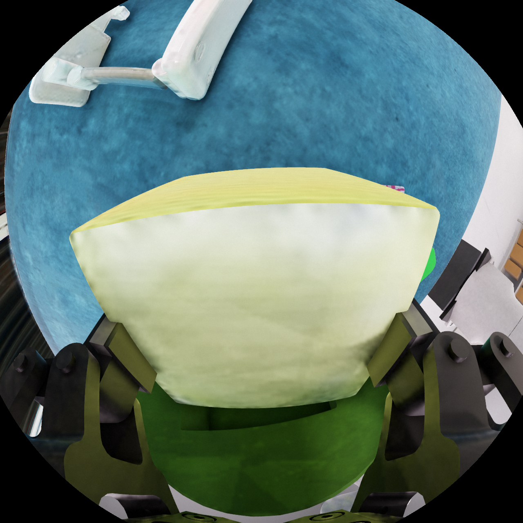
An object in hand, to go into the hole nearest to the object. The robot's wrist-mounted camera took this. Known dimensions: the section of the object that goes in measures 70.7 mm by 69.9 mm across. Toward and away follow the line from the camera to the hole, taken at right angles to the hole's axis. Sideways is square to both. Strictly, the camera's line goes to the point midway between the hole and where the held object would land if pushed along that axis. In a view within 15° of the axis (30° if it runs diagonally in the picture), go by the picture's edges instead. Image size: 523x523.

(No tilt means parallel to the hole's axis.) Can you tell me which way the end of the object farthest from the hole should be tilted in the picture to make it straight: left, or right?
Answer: Left
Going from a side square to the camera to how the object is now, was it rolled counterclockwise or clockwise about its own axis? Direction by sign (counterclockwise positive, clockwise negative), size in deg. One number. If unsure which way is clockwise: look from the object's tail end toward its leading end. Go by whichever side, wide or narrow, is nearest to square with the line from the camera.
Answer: -2
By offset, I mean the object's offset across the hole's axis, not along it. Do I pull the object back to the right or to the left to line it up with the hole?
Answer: left
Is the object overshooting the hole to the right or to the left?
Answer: right
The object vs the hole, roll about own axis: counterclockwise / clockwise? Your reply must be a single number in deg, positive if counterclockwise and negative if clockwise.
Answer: -5
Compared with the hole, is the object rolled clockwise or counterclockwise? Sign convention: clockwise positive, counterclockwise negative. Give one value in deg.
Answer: 5
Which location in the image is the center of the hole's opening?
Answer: (248, 360)
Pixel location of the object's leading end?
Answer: (264, 338)
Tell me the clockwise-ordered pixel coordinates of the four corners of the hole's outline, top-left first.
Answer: (194, 324), (299, 298), (339, 406), (180, 430)
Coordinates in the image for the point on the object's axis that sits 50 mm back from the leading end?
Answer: (256, 240)
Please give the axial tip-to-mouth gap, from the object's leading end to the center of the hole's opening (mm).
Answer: 11.2 mm
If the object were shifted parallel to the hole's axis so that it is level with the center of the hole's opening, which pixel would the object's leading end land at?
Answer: (269, 351)
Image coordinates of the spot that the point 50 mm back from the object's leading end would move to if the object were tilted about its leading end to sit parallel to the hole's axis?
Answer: (226, 247)
